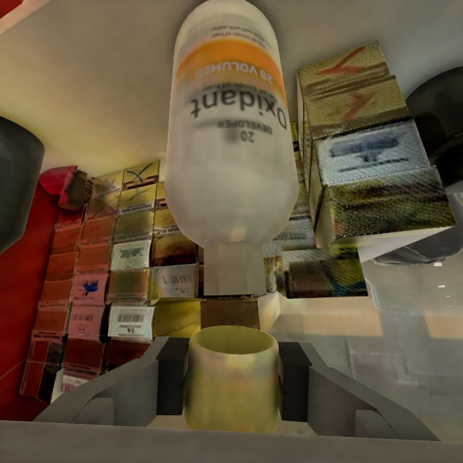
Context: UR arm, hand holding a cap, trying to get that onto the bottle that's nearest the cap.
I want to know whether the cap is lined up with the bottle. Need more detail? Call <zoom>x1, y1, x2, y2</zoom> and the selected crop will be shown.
<zoom>160, 260, 340, 440</zoom>
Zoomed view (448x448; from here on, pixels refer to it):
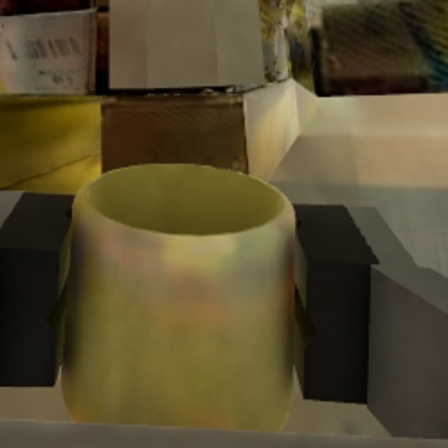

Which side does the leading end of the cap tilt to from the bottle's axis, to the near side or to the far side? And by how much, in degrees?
6° to the near side

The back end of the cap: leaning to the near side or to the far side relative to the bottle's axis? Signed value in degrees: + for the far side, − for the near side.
6

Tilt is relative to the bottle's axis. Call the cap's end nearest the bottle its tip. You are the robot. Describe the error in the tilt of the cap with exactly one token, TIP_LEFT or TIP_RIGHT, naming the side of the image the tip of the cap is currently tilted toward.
TIP_RIGHT
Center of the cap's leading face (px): (183, 192)
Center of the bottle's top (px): (188, 84)
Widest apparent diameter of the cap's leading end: 222 px
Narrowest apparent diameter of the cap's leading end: 80 px
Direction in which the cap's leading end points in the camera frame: [0.04, -0.98, 0.18]
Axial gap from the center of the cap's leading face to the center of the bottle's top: 1.58 cm
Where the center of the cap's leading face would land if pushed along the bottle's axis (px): (180, 86)
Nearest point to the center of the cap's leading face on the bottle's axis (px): (192, 182)
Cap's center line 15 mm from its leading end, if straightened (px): (188, 305)
